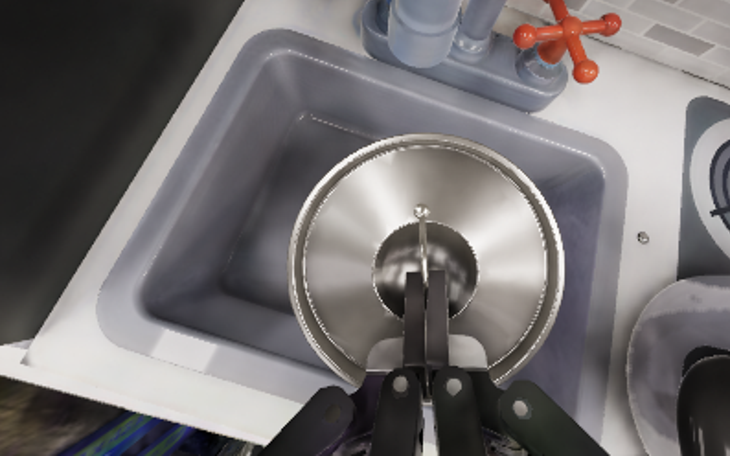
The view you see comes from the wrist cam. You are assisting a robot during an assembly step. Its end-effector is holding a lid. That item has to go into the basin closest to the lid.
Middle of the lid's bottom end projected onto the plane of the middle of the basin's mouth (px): [416, 265]
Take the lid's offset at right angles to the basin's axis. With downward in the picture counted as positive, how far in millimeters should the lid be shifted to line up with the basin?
-22.0 mm
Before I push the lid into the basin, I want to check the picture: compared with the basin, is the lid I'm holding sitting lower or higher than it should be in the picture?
lower
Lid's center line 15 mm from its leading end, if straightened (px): [430, 265]
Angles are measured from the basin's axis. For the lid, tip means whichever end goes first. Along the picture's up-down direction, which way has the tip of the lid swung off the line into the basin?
Upward
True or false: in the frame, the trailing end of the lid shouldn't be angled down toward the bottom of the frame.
True
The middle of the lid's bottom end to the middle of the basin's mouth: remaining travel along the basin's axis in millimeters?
Unclear when looking along the axis: probably 18 to 38 mm. A side view would help.
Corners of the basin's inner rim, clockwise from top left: [270, 43], [609, 162], [571, 449], [123, 309]
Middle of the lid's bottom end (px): [425, 265]
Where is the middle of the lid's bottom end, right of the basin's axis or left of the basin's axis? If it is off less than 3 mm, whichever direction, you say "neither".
Right
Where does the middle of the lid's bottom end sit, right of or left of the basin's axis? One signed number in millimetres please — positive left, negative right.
-6.7
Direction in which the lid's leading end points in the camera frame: [0.01, -0.05, 1.00]
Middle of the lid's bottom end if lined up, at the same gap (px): [411, 216]
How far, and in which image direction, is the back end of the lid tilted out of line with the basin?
8° to the left
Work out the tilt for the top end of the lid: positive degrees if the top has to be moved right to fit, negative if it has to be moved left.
+8°
